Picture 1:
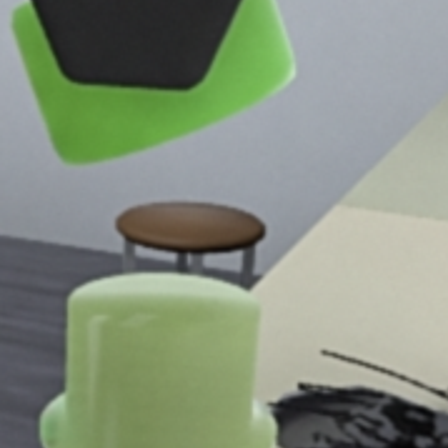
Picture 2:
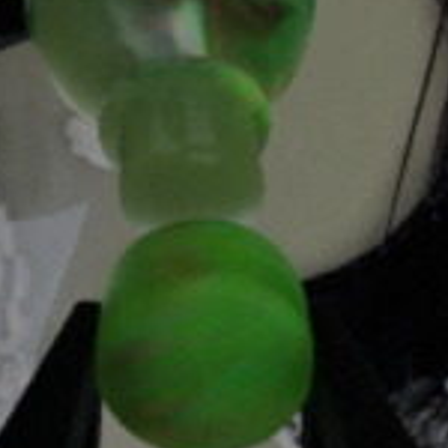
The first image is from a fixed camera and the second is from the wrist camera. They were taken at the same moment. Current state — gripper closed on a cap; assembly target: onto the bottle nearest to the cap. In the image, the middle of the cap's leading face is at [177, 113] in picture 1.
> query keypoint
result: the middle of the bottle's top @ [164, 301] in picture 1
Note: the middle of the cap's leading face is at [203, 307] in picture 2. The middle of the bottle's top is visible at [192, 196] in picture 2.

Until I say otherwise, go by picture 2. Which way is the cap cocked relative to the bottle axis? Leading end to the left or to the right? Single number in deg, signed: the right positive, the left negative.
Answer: 2
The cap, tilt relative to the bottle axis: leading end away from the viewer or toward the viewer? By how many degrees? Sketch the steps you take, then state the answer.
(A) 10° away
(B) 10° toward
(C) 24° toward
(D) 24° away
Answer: If it were straight, the cap would be seen about 51° from end-on
It's seen about 27° from end-on
Its back end leans 51 - 27 = 24° toward the viewer, so its leading end points away from the viewer
So: D
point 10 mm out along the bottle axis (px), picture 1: [168, 224]
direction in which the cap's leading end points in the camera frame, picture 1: [0.32, 0.88, 0.36]
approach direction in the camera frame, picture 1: [-0.09, 0.94, 0.32]
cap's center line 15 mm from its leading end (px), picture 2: [204, 357]
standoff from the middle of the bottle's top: 23.7 mm
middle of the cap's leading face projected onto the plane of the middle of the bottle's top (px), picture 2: [191, 198]
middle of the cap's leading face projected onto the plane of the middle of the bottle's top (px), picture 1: [168, 302]
